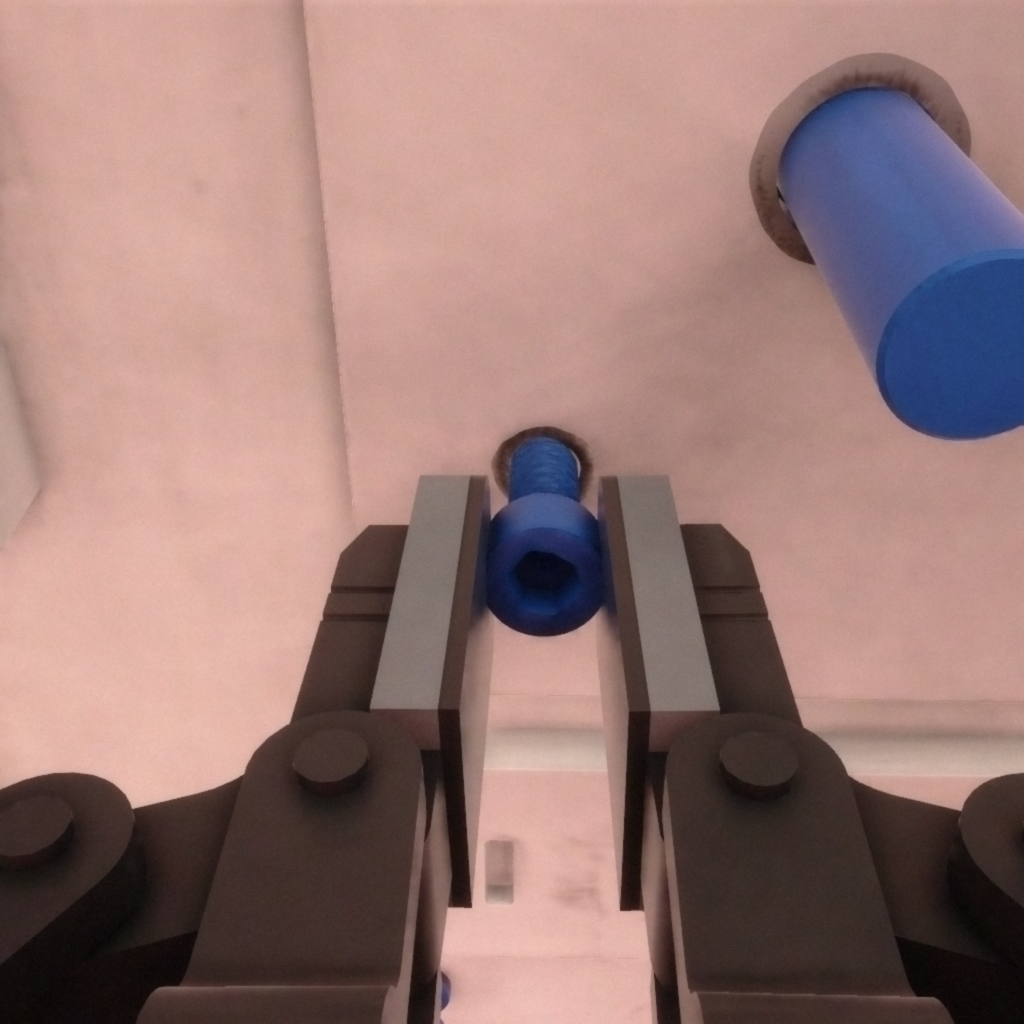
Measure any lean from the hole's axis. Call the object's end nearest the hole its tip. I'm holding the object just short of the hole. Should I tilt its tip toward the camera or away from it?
Toward the camera.
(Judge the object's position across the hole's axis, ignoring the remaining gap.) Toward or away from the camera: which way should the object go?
Away from the camera
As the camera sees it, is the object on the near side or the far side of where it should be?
the near side
